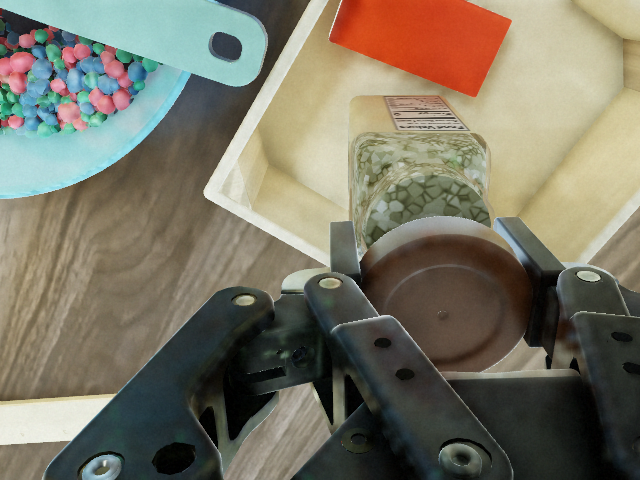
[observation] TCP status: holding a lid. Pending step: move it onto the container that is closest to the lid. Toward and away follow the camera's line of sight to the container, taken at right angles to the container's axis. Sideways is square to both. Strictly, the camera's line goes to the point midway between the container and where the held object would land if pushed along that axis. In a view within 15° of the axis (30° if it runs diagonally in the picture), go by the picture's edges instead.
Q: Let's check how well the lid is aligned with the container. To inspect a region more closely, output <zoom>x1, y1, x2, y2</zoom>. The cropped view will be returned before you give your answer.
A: <zoom>200, 40, 580, 420</zoom>
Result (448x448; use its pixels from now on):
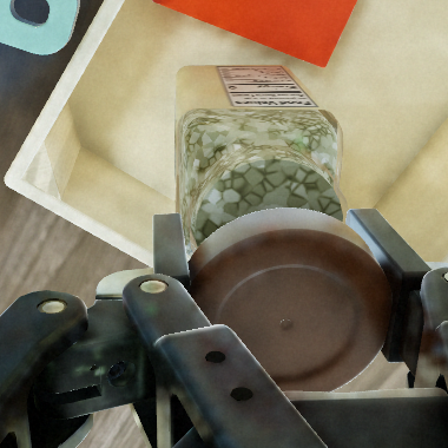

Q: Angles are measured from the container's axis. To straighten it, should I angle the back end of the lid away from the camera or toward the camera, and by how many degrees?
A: Toward the camera, 3.5 degrees

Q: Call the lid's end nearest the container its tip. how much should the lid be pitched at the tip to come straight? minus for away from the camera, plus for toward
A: -3.5°

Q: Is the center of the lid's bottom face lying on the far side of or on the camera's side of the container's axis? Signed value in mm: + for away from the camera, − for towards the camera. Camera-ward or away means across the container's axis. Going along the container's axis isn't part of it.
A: 12

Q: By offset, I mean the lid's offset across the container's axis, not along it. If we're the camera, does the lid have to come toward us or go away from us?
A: toward us

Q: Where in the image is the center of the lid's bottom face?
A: (277, 296)

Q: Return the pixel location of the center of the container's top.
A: (269, 231)

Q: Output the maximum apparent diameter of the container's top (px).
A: 163 px

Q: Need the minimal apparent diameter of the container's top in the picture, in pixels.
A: 143 px

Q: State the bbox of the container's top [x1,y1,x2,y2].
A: [189, 155, 350, 300]

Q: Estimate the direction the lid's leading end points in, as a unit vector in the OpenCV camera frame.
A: [0.02, -0.46, 0.89]

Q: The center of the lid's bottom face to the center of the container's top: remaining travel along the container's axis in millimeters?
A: 8 mm

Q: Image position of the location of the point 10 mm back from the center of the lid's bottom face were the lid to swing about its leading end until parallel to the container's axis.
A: (285, 319)

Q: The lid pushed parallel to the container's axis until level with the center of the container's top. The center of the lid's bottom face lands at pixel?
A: (271, 278)
